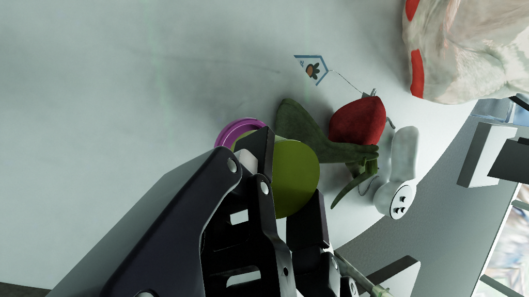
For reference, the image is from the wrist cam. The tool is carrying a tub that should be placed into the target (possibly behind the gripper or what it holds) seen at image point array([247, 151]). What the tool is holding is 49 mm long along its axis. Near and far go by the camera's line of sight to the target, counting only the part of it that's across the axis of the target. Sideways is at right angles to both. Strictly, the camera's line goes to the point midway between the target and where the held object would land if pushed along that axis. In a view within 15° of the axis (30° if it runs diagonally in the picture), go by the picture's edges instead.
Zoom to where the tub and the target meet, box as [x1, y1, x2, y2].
[180, 80, 340, 240]
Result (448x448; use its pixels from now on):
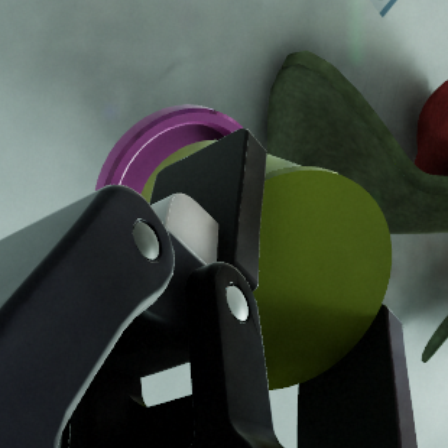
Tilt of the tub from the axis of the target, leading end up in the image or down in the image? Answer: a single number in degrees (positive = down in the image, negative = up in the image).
-4
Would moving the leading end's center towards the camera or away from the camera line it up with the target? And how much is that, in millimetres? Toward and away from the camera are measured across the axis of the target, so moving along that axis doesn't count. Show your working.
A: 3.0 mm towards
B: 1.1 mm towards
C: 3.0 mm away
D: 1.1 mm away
Leading end at [204, 209], target at [188, 200]
Gap along the axis ≈ 12.3 mm
Pushed straight in, it lands at [180, 194]
Its miss has a component of 9.2 px towards the camera
Scale that way ≈ 3.03 px/mm
Offset = 9.2 / 3.03 = 3.0 mm
Final answer: C
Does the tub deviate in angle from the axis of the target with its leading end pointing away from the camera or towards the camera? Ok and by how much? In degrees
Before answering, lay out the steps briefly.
If it were straight, the tub would be seen about 37° from end-on
It's seen about 30° from end-on
Its tail end leans 37 - 30 = 7° towards the camera, so its leading end points away from the camera
Final answer: 7 degrees away
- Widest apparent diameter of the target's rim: 158 px
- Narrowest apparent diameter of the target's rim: 127 px
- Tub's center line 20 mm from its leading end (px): [237, 237]
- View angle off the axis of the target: 36 degrees
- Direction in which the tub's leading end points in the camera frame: [-0.41, -0.30, 0.86]
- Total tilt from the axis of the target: 9 degrees
